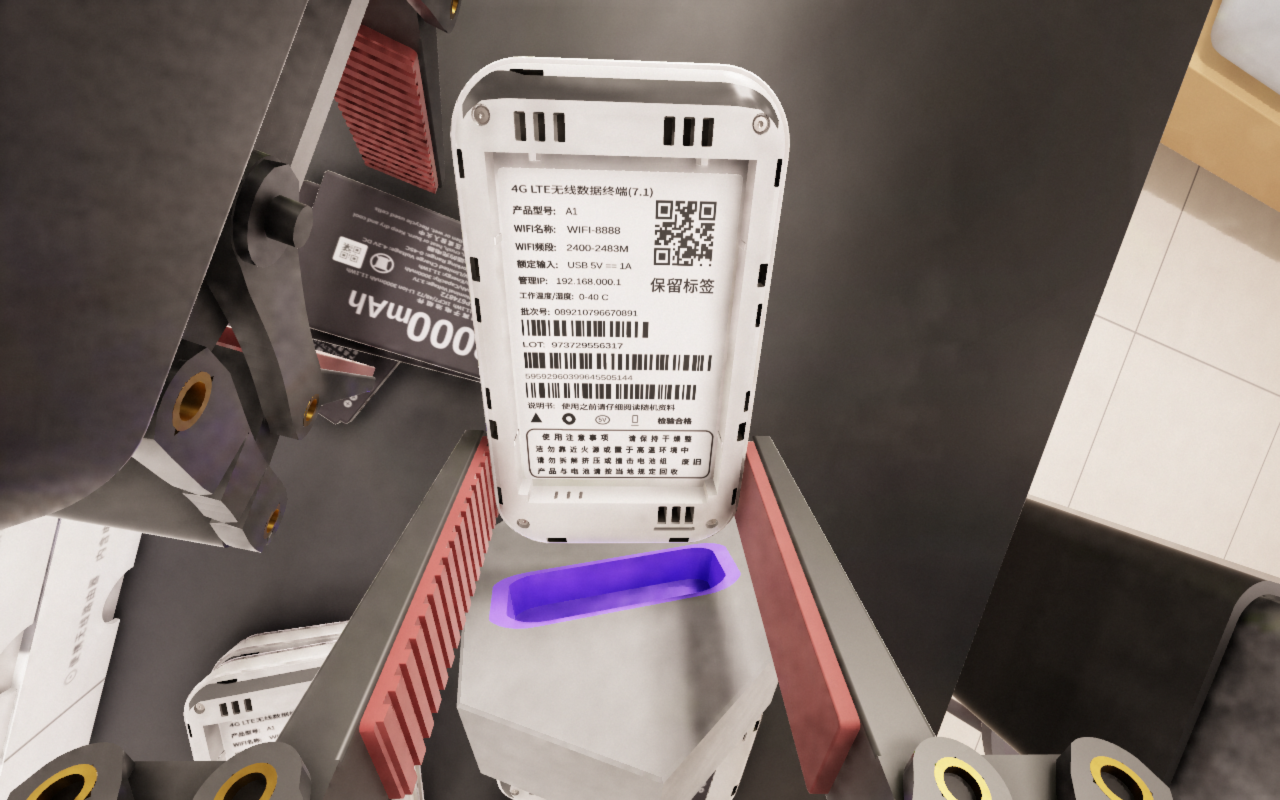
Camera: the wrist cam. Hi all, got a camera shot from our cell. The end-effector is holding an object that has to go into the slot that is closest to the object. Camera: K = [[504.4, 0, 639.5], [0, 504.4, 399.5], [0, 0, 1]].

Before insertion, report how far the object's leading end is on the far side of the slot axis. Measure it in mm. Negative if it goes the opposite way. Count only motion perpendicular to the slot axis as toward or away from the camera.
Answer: 2.8
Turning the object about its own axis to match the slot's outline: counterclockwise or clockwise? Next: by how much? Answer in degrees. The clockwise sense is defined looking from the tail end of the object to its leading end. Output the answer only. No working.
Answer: Counterclockwise, 11.3°
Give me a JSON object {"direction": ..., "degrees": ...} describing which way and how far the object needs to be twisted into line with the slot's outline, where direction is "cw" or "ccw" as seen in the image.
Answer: {"direction": "ccw", "degrees": 11.3}
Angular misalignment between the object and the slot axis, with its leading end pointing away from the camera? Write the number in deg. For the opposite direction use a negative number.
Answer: -7.7
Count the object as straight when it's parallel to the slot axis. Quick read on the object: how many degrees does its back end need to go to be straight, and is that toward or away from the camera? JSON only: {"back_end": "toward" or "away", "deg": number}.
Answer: {"back_end": "toward", "deg": 7.7}
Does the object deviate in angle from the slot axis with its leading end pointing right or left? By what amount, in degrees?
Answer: Left, 0.2°
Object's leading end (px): x=618, y=533
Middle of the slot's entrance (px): x=618, y=582
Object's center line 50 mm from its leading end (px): x=619, y=366
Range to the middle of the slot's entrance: 15.7 cm
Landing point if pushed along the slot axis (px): x=618, y=574
